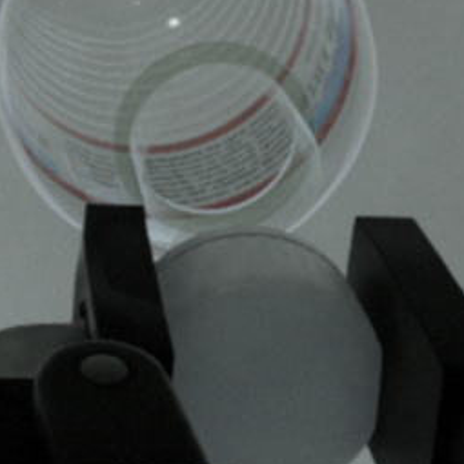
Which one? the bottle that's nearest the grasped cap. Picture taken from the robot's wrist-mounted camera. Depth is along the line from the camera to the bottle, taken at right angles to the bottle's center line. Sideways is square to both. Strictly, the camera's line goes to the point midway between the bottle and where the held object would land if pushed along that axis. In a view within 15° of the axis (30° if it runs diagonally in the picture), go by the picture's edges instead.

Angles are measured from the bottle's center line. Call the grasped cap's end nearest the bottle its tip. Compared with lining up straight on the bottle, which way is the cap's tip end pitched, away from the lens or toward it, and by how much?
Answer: Away from the lens, 3°
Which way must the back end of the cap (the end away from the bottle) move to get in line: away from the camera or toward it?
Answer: Away from the camera
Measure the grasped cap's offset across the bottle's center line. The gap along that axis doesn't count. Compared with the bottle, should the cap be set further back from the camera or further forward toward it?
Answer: Further forward
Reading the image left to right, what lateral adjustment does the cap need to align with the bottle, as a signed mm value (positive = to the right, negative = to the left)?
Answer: +6.9 mm
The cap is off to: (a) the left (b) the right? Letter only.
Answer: a
